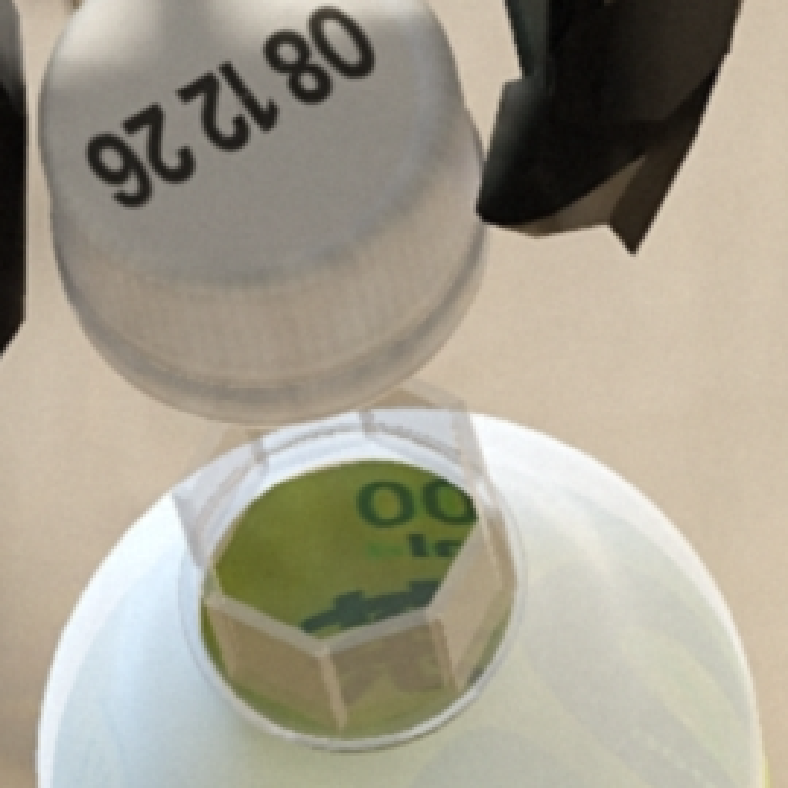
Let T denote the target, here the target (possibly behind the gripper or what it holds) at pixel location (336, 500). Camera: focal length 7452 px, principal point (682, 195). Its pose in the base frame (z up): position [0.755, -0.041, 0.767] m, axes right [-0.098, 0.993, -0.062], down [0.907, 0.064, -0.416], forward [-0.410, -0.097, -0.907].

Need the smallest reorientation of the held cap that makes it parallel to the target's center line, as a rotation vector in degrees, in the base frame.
[0, 4, 0]
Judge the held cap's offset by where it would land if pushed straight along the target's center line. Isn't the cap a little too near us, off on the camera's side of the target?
Yes
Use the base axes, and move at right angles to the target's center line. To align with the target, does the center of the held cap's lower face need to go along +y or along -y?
-y
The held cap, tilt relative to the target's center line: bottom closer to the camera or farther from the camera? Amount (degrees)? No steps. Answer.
closer, 3.8°
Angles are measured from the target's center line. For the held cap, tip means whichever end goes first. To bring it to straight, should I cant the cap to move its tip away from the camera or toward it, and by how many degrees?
Tip away from the camera, 3.8°
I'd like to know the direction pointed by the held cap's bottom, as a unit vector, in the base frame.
[0.07, 0.00, -1.00]
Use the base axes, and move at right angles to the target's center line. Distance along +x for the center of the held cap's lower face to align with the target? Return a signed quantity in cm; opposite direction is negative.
-0.3
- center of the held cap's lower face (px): (277, 238)
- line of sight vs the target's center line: 23.2°
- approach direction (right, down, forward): [0.06, 0.42, 0.91]
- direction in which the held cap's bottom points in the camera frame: [0.06, 0.48, 0.88]
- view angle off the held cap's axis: 29.1°
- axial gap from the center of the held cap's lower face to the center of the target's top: 5.8 cm
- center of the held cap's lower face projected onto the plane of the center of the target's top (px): (357, 533)
